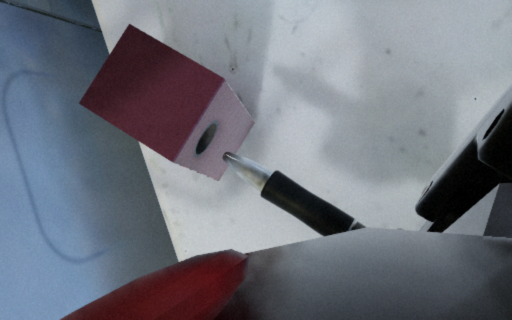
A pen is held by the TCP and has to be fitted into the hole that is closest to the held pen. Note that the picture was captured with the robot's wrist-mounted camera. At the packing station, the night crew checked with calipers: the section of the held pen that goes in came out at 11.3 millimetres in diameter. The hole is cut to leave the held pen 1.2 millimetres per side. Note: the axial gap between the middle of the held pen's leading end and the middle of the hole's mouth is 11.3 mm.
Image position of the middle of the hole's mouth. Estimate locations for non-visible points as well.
(206, 139)
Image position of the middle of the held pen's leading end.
(224, 154)
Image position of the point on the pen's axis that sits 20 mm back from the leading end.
(270, 183)
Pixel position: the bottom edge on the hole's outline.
(196, 154)
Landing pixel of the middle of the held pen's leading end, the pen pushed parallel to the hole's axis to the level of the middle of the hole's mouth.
(198, 139)
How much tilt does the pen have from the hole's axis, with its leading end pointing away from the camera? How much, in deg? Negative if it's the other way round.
0
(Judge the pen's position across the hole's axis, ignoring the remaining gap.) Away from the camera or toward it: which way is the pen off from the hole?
toward
